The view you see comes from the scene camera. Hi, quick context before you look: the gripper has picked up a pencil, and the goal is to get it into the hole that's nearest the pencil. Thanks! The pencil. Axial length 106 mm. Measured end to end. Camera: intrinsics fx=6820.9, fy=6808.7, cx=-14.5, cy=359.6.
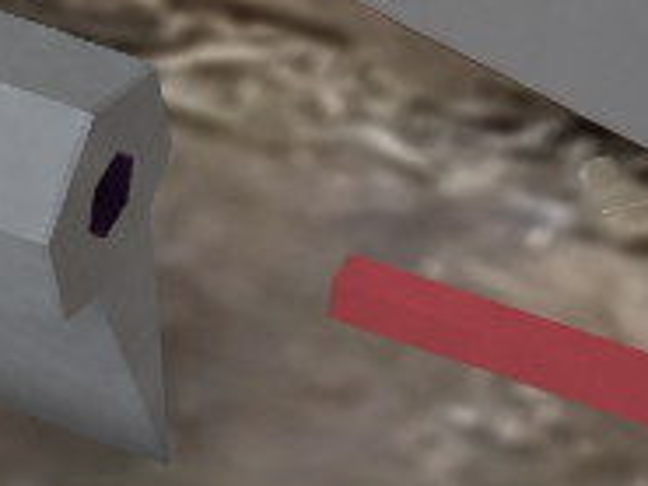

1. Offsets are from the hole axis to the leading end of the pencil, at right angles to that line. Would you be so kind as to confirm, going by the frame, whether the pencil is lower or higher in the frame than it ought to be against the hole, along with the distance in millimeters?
Lower, 0.7 mm
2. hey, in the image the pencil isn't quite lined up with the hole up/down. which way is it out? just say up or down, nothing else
down
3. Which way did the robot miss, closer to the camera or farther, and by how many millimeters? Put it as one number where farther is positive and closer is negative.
-4.0 mm
